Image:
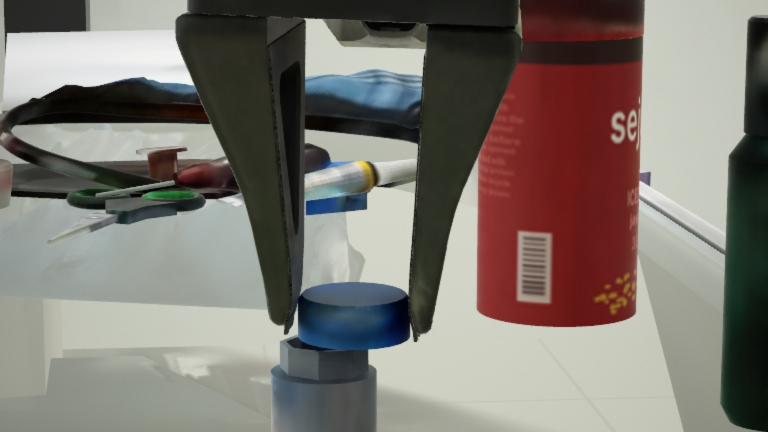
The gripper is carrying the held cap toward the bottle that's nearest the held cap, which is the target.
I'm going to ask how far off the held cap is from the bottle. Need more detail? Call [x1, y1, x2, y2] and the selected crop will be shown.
[200, 180, 430, 410]
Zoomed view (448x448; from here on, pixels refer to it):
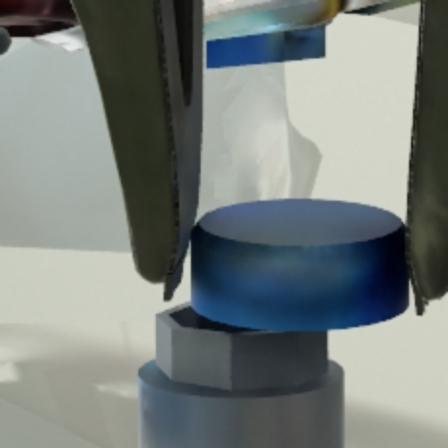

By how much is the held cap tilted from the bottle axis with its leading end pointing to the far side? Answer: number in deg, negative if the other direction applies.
1

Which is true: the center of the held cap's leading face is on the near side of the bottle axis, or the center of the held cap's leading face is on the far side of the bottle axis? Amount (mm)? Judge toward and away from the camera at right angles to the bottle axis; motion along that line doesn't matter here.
Near side, 7 mm

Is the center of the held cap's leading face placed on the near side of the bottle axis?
Yes
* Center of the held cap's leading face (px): (300, 302)
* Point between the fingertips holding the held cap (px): (299, 276)
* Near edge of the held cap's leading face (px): (301, 331)
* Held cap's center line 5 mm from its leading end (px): (300, 261)
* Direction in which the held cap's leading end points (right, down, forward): [-0.01, 0.98, 0.19]

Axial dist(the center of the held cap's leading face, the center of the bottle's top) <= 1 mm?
No
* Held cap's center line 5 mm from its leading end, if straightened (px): (300, 261)
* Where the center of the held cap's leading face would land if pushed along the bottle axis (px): (300, 328)
